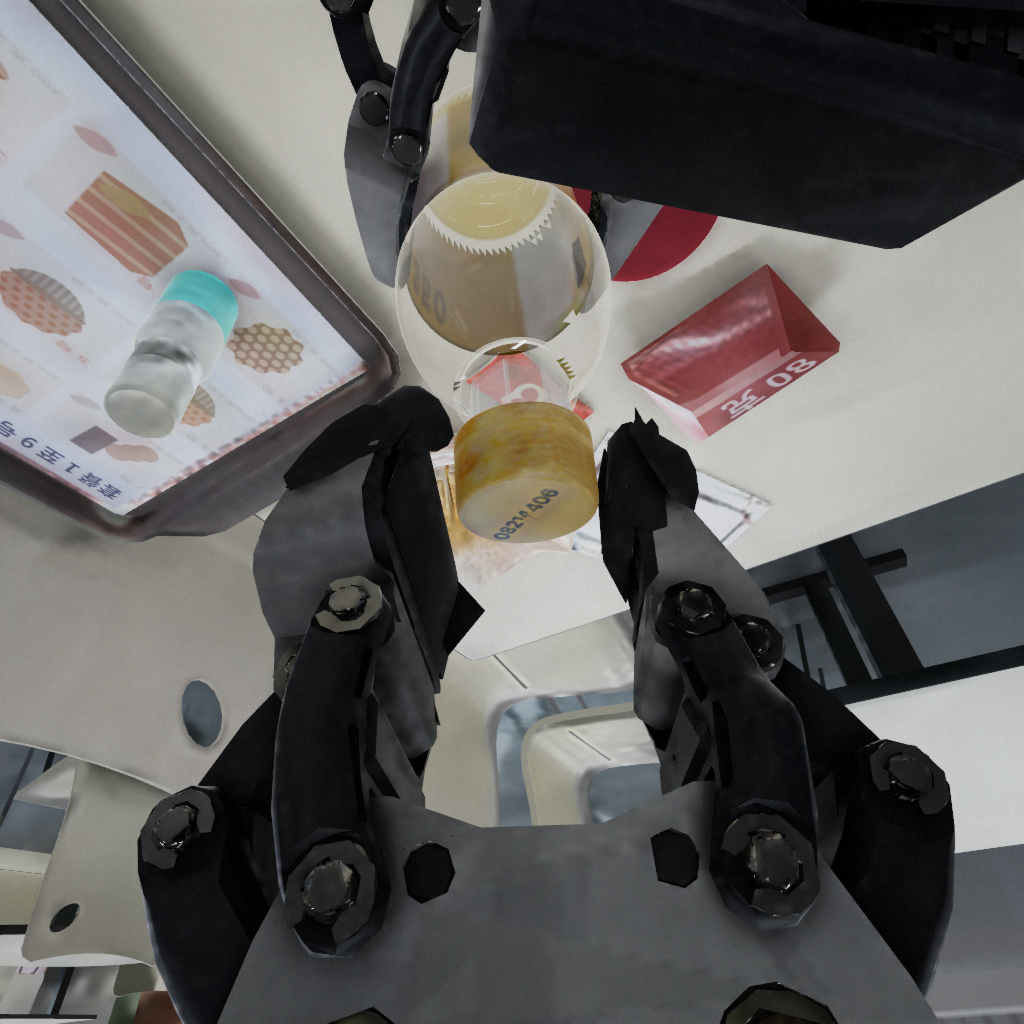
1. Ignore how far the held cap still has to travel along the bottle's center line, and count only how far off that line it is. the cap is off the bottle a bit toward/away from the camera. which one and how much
toward, 3.1 mm
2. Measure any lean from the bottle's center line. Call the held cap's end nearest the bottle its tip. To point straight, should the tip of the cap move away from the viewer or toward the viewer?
away
